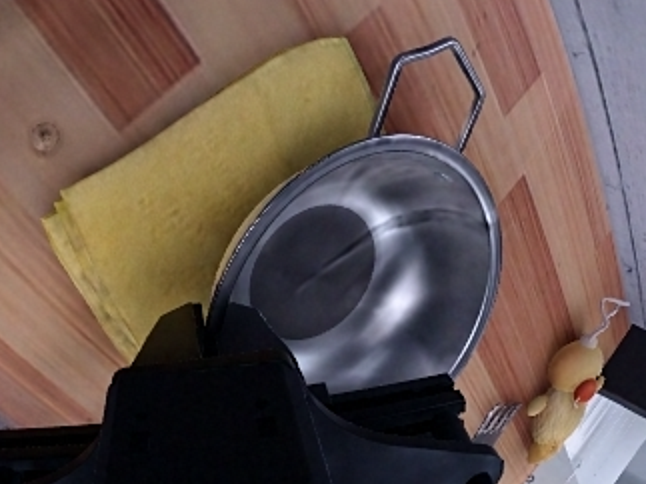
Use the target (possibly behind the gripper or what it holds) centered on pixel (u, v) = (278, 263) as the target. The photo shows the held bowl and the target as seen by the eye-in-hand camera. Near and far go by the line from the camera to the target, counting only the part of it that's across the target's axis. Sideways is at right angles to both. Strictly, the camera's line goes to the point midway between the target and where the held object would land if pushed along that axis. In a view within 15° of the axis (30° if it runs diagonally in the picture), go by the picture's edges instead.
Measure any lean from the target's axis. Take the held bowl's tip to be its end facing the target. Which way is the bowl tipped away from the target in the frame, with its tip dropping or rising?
rising

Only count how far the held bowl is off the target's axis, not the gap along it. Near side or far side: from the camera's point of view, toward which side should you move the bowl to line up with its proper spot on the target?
Near side

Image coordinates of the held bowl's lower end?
(314, 274)

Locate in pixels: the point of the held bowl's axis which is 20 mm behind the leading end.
(351, 302)

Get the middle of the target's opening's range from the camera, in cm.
19.2 cm

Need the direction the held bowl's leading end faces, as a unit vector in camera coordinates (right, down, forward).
[-0.46, -0.27, 0.84]

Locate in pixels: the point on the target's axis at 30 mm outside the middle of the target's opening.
(337, 302)

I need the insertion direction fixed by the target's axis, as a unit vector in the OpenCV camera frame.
[-0.51, -0.23, 0.83]

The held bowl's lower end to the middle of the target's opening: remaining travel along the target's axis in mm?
5.5 mm

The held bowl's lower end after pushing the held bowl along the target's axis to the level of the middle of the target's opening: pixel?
(303, 267)

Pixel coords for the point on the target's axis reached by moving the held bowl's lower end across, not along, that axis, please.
(288, 270)

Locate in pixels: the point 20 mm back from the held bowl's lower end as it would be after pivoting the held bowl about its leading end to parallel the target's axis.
(354, 299)
